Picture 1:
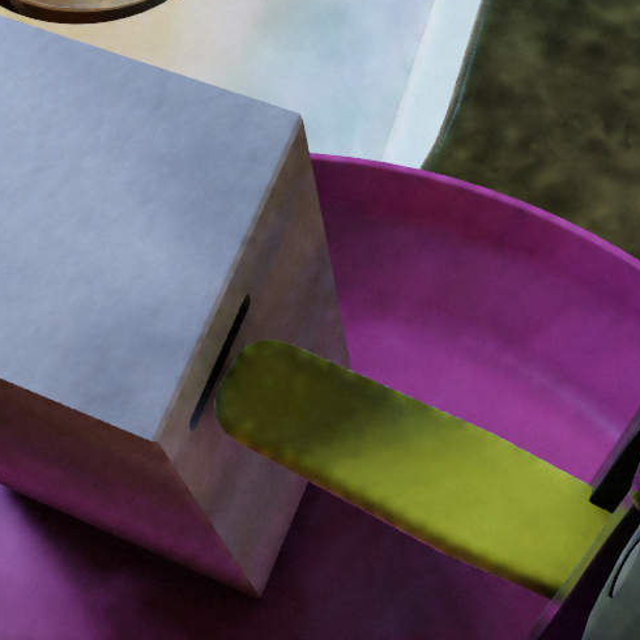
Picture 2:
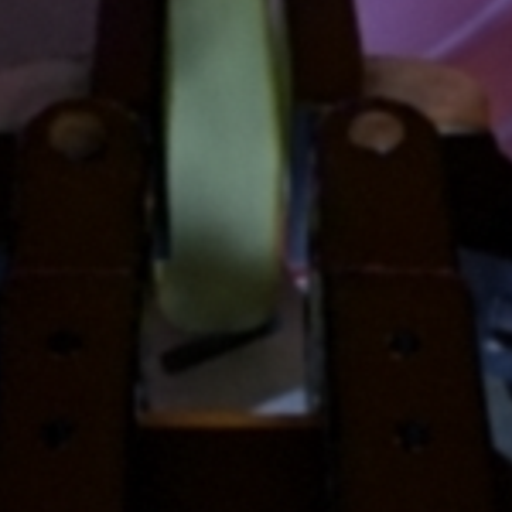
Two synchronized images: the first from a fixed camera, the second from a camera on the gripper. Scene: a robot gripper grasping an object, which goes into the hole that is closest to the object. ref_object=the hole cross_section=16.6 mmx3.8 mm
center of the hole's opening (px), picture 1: [220, 361]
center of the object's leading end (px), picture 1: [226, 372]
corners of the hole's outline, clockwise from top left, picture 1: [247, 290], [251, 301], [192, 434], [187, 424]
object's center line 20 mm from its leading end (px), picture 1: [390, 454]
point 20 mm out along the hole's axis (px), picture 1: [389, 428]
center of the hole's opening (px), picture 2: [221, 341]
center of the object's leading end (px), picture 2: [219, 326]
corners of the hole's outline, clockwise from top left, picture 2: [155, 355], [273, 305], [286, 328], [168, 378]
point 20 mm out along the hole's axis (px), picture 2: [217, 246]
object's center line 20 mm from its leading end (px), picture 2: [217, 216]
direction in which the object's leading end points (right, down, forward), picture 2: [0.05, 0.76, 0.64]
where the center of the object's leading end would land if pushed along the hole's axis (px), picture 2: [219, 330]
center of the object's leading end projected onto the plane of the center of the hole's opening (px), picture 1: [220, 370]
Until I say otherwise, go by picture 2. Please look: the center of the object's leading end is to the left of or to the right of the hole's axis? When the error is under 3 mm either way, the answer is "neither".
neither
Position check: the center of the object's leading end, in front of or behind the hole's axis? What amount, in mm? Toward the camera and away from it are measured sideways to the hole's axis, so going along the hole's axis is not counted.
1.7 mm behind
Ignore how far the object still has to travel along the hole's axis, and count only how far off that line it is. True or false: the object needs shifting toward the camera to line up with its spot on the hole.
True
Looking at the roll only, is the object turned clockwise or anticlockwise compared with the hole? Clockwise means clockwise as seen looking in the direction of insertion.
clockwise
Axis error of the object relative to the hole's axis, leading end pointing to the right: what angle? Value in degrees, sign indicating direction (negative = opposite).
-1
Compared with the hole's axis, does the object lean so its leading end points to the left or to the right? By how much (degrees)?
1° left
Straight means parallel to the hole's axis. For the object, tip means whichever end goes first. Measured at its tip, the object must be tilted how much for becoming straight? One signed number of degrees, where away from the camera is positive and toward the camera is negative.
+7°
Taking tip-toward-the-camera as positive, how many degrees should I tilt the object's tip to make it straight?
-7 degrees
